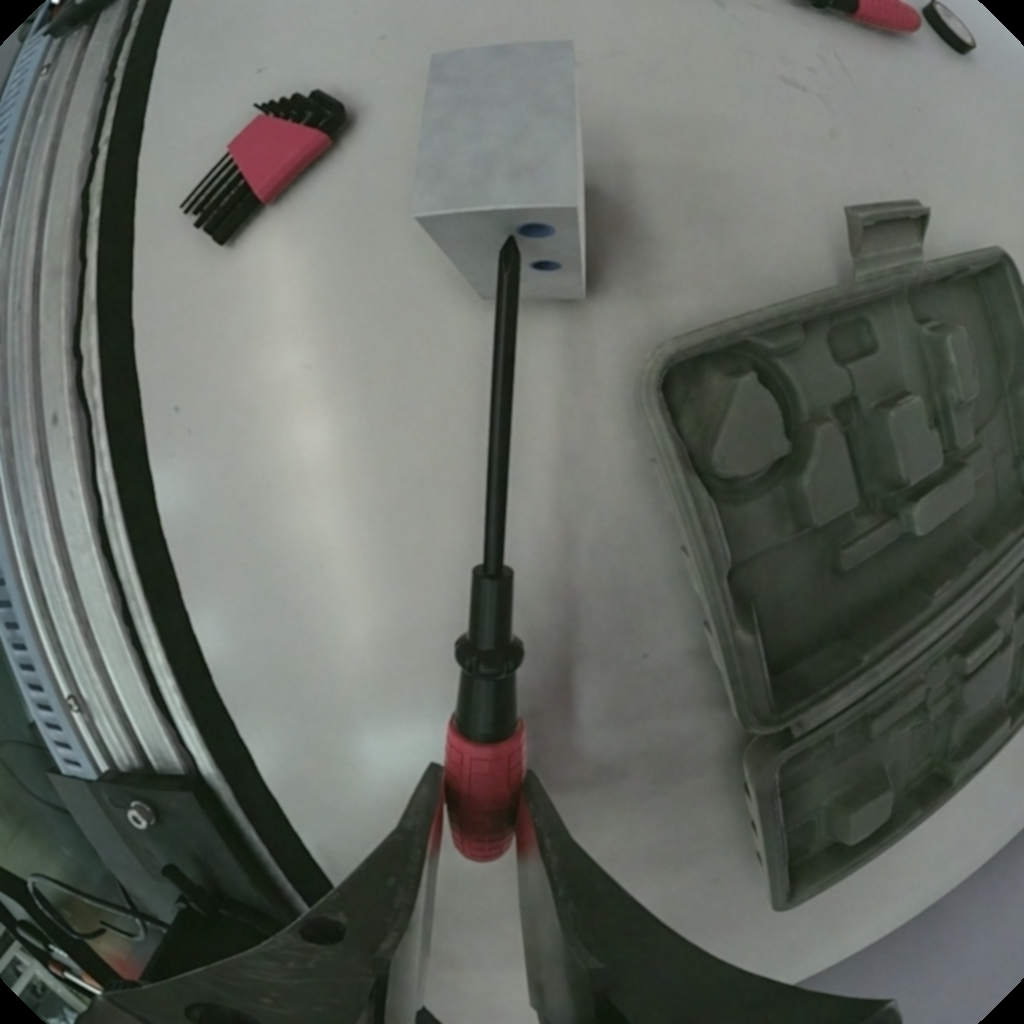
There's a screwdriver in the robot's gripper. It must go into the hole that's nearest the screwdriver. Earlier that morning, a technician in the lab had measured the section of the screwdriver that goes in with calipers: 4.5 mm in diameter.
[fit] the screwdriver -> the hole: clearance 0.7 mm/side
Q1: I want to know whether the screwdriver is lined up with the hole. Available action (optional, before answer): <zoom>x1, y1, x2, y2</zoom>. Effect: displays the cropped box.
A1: <zoom>430, 170, 630, 370</zoom>
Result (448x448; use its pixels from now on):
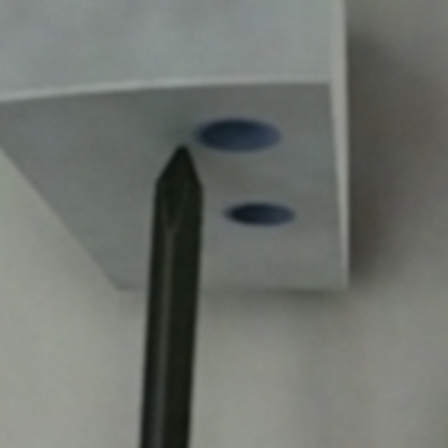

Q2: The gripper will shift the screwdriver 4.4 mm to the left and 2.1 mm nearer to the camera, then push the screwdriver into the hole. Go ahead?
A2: Not yet. That move goes the wrong way. Tilt the screwdriver's rear end 8° nearer to the camera, pivoting on its leading end. Shift the screwdriver 4.4 mm to the right and 2.1 mm nearer to the camera. Then push it straight in.
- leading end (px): (182, 146)
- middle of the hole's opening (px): (236, 135)
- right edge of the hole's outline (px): (272, 137)
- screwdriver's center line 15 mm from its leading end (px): (172, 315)
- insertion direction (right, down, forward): [0.03, -0.99, -0.15]
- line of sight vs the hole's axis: 65°
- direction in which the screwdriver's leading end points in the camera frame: [0.06, -0.96, -0.29]

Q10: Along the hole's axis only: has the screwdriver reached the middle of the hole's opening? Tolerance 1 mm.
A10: yes
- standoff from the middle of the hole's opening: 0.2 mm
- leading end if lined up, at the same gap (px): (236, 137)
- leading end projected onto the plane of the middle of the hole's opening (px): (182, 144)
